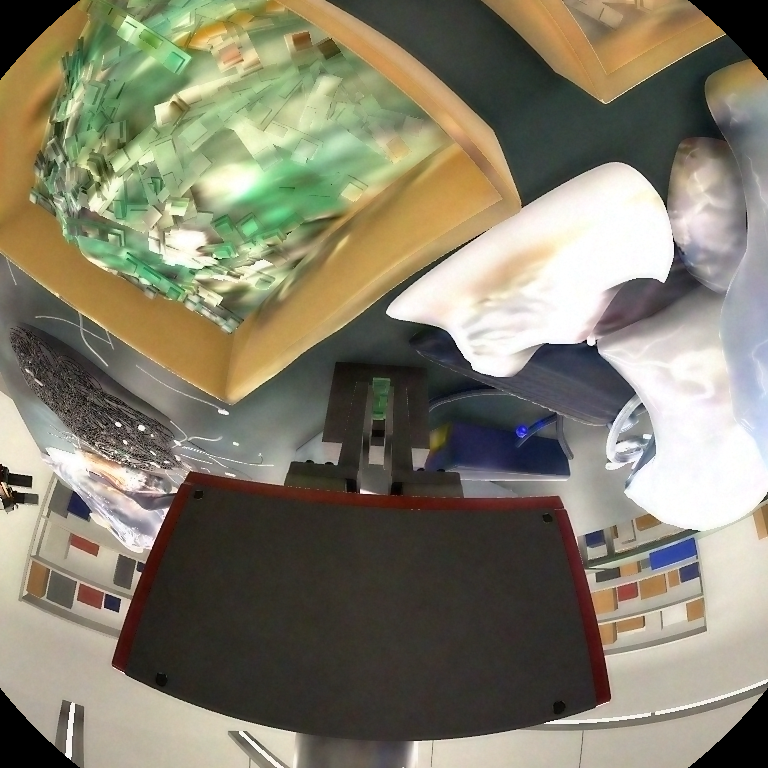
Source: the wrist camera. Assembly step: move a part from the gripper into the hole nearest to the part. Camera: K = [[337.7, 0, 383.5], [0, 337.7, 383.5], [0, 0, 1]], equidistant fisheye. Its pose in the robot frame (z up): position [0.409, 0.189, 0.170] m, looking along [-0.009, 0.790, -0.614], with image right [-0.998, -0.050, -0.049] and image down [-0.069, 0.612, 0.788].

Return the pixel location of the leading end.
(379, 418)

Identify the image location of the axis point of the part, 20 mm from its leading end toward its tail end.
(380, 401)

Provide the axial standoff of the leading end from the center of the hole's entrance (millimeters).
21.2

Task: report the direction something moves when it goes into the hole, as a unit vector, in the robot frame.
[0.00, 1.00, 0.00]

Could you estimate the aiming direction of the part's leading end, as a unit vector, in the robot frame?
[-0.01, 1.00, -0.06]

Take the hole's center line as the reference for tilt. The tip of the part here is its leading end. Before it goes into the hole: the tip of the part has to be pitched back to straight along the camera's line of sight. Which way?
Toward the lens

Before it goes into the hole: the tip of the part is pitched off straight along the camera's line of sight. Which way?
Away from the lens

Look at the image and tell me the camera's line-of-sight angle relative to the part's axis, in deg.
29

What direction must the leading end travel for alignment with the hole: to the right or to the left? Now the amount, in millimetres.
0.1 mm right

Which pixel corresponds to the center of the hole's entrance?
(378, 433)

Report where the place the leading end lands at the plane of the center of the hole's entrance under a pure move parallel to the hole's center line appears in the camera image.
(378, 435)

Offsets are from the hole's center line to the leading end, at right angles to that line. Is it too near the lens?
Yes

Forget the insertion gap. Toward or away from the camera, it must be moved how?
Away from the camera

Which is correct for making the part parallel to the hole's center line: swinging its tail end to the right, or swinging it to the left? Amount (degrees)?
0°
